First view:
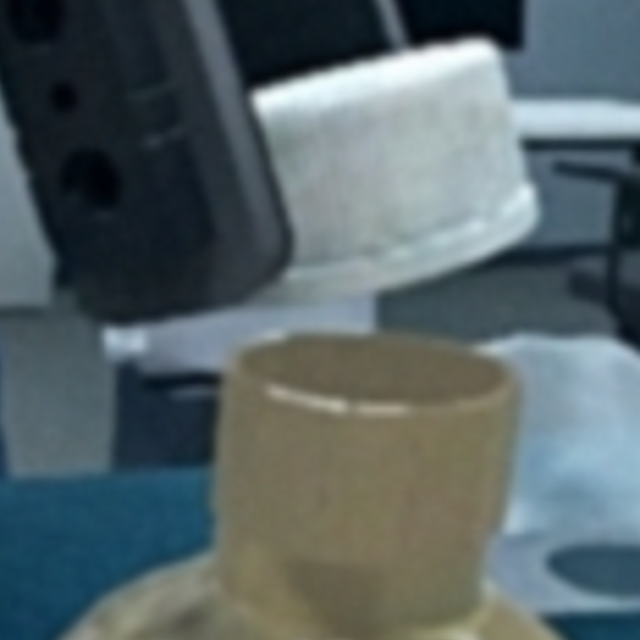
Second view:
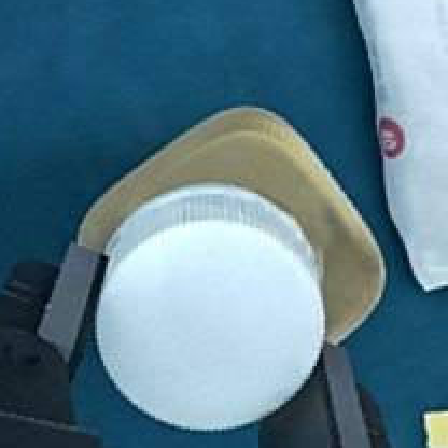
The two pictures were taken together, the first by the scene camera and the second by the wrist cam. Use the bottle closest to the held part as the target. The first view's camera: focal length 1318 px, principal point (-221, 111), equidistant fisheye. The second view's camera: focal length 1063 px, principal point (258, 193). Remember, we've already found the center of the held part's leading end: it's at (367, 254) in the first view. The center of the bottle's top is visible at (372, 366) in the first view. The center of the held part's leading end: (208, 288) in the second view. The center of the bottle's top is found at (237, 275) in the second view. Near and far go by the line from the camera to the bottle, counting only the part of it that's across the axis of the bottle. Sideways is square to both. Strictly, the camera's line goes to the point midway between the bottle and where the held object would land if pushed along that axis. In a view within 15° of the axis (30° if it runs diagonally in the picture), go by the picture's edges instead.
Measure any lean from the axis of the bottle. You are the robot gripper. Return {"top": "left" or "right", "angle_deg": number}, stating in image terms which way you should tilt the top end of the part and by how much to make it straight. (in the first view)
{"top": "right", "angle_deg": 16}
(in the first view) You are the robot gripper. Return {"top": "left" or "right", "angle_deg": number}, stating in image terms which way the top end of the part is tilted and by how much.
{"top": "left", "angle_deg": 16}
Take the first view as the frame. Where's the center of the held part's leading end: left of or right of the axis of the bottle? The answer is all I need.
left
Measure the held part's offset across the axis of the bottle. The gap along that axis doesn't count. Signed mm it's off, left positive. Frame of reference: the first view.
1.6 mm
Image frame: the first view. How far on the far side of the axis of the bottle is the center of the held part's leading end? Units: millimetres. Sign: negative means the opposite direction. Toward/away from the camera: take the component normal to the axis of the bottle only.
5.3
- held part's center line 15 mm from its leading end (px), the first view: (336, 115)
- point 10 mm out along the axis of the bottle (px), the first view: (380, 270)
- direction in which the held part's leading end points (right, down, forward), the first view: [0.25, 0.97, -0.02]
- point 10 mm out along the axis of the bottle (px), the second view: (239, 280)
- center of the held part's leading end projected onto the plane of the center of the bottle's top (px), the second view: (208, 282)
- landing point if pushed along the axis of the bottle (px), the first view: (359, 353)
